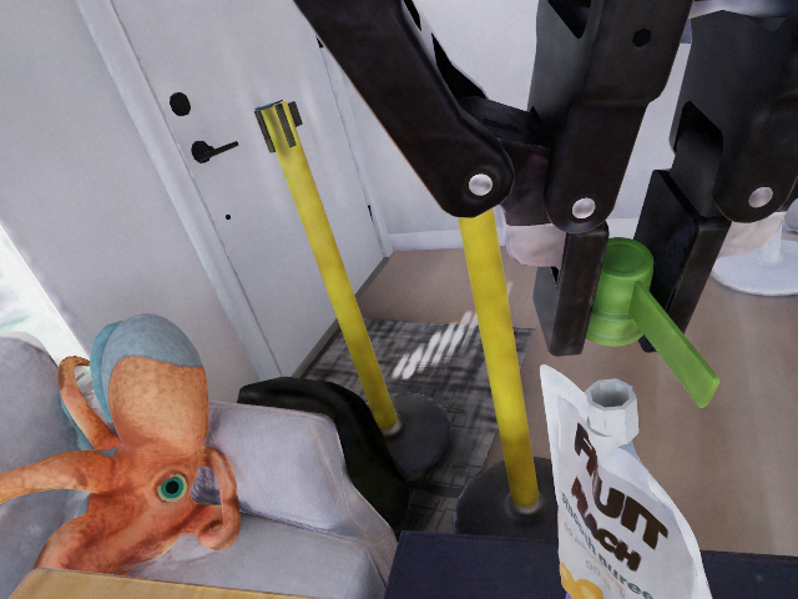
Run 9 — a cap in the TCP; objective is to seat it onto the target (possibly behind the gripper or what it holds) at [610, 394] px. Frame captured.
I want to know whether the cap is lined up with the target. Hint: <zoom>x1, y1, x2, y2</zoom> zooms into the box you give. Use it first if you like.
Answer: <zoom>430, 190, 680, 440</zoom>
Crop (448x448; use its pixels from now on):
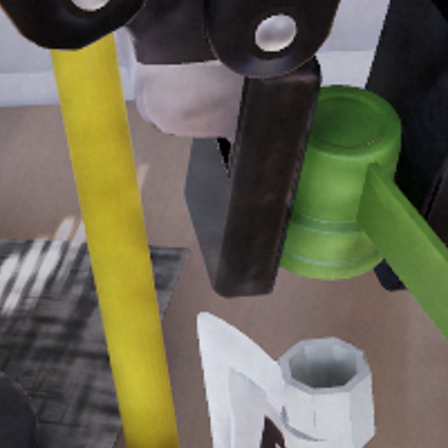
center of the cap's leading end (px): (319, 227)
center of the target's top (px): (323, 365)
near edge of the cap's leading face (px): (320, 281)
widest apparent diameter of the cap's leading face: 146 px
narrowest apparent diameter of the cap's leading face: 102 px
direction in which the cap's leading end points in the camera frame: [0.13, 0.67, 0.73]
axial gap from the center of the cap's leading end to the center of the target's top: 23.2 mm
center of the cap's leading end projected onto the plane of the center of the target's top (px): (331, 358)
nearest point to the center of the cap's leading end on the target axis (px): (311, 233)
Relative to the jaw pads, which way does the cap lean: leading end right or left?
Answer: right
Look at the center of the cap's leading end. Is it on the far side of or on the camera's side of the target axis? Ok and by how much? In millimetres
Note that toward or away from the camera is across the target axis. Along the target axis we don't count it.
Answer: 1.3 mm to the far side
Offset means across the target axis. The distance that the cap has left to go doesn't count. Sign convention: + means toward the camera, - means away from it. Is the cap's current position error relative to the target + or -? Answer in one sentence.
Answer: The error is -.
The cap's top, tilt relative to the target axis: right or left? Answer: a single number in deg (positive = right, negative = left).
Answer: +10
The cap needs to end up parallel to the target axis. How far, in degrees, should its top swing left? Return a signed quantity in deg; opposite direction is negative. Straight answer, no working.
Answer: +10
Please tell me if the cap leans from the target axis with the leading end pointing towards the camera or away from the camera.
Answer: away
